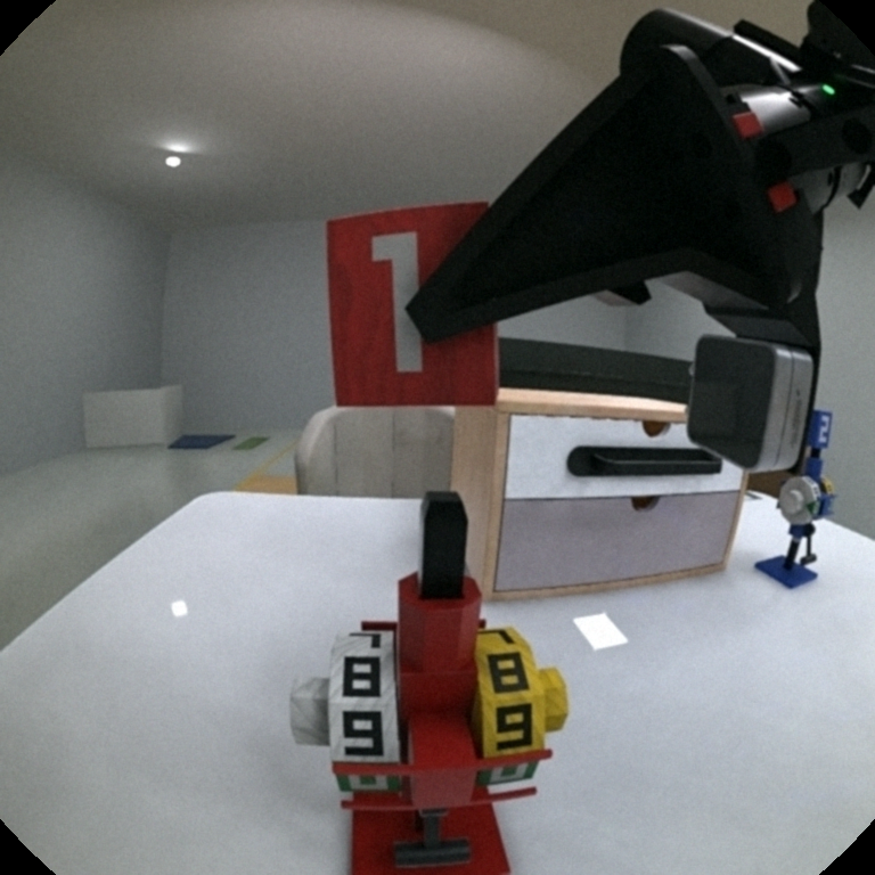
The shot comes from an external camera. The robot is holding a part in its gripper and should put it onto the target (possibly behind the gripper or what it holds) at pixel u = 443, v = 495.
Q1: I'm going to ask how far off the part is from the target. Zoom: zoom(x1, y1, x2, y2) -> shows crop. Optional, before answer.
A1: zoom(270, 220, 620, 570)
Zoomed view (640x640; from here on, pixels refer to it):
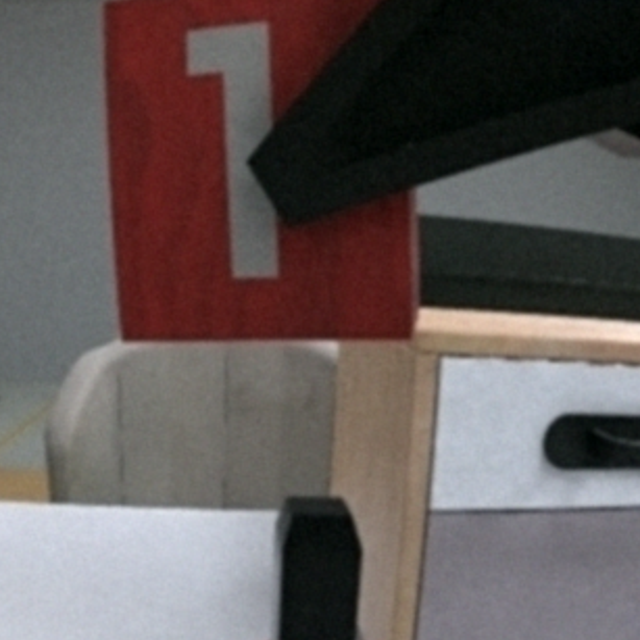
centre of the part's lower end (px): (275, 329)
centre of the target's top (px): (318, 504)
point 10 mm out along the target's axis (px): (321, 439)
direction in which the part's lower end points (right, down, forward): [0.04, 0.96, 0.26]
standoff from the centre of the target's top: 25.7 mm
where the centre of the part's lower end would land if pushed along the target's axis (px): (269, 501)
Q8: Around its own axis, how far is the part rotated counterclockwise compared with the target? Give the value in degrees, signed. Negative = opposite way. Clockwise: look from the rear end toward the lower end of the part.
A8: -13
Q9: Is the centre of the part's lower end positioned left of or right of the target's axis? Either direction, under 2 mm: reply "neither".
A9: left
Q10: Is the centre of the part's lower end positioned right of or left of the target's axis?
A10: left
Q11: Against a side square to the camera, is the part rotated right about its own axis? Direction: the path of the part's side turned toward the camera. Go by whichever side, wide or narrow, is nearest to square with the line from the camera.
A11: no
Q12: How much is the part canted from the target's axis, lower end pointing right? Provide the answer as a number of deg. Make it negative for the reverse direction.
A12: 5
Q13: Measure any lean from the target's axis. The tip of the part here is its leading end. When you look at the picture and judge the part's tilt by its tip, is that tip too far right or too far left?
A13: The tip is too far right.
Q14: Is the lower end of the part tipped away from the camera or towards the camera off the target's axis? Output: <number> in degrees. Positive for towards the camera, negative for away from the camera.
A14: -6
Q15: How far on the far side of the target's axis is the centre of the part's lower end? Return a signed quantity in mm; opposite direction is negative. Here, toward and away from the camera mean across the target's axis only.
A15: 0.4
